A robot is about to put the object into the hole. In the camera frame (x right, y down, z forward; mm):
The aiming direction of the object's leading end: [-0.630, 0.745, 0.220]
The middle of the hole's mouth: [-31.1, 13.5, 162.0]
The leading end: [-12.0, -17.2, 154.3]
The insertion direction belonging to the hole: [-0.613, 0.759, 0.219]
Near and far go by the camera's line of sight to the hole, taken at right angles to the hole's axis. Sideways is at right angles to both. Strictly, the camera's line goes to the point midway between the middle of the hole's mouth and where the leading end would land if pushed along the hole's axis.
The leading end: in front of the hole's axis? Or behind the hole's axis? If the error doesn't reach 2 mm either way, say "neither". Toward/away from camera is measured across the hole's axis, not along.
neither

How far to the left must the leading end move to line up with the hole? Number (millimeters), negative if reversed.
-4.4

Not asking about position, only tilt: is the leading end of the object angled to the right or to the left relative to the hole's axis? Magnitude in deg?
1 degree left
